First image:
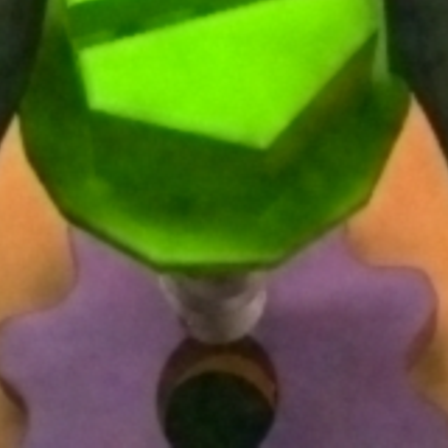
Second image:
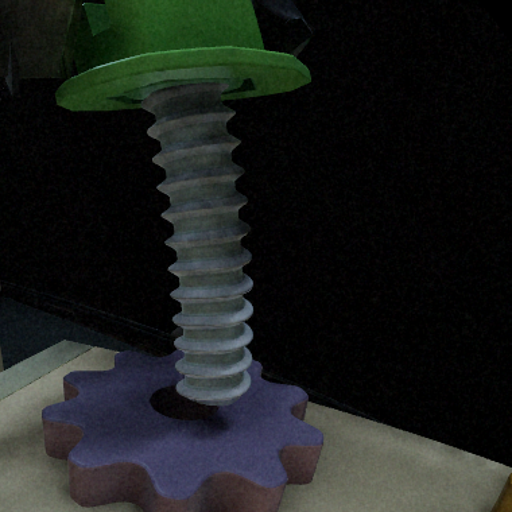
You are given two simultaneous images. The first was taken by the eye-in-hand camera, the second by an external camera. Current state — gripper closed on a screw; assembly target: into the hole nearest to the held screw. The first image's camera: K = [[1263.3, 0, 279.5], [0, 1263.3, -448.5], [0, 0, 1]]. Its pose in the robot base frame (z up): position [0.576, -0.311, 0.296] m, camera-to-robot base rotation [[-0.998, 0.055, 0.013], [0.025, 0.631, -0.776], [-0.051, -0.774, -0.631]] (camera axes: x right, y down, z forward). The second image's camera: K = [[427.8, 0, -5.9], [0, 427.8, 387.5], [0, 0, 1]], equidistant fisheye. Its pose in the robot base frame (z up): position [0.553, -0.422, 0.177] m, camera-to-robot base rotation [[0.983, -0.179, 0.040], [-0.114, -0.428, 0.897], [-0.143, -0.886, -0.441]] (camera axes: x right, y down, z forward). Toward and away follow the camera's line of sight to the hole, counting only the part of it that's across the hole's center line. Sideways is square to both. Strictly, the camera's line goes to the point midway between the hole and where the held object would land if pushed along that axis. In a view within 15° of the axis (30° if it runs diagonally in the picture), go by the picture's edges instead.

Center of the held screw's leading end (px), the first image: (217, 290)
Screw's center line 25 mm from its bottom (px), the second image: (202, 241)
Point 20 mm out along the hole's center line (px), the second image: (189, 296)
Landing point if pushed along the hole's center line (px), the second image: (205, 423)
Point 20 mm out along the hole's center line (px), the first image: (200, 323)
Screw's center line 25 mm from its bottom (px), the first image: (219, 187)
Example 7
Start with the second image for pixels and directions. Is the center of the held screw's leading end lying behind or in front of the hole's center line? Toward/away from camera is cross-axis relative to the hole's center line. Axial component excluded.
In front
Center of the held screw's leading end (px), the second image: (208, 393)
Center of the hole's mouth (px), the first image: (216, 394)
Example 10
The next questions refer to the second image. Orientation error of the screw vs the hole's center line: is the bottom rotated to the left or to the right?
Right
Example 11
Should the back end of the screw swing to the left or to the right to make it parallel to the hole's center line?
Right
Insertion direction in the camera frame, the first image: [0.05, 0.77, 0.63]
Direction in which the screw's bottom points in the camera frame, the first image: [-0.04, 0.78, 0.63]
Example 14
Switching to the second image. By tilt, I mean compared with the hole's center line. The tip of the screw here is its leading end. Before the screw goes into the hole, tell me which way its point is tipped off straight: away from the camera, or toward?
Away
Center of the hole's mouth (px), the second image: (184, 400)
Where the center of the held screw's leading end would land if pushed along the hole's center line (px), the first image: (221, 311)
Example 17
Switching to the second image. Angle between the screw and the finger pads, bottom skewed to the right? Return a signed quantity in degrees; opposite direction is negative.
1
